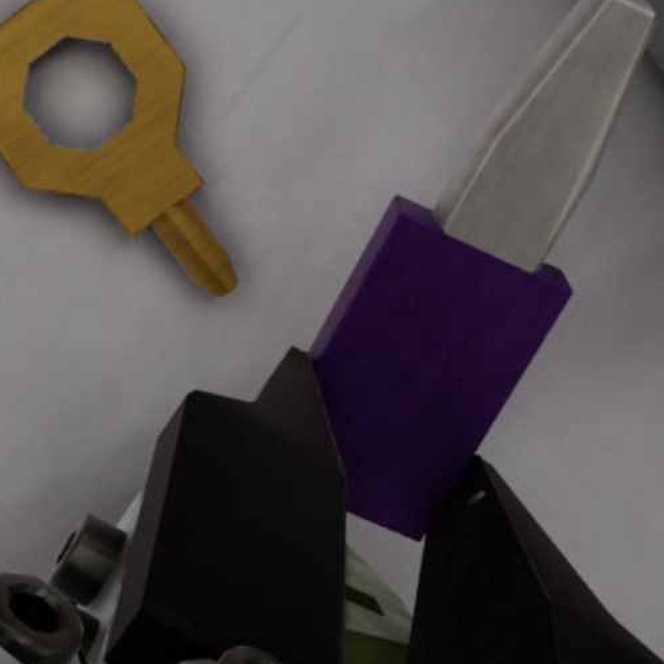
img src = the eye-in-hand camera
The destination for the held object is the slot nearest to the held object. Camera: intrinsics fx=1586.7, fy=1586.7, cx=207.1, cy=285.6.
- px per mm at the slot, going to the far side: 2.2
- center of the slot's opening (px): (297, 570)
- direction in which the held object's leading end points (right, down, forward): [-0.43, 0.83, 0.34]
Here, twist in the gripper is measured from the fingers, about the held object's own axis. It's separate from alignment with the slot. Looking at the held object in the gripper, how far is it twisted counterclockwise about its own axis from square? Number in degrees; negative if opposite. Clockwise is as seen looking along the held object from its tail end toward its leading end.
5.6
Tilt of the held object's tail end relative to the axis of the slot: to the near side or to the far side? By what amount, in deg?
near side, 15.2°
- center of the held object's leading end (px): (336, 496)
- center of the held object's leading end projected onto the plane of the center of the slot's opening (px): (295, 580)
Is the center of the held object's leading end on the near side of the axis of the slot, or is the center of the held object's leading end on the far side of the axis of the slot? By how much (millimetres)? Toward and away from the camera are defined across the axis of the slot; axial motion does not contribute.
near side, 4 mm
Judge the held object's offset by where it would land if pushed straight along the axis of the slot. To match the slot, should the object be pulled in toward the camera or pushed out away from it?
Pushed out
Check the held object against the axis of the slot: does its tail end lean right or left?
right
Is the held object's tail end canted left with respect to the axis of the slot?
no
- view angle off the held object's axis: 65.6°
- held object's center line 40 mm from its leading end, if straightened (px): (529, 104)
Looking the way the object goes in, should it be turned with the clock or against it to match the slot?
With it
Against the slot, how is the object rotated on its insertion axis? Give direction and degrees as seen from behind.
Anticlockwise 2.9°
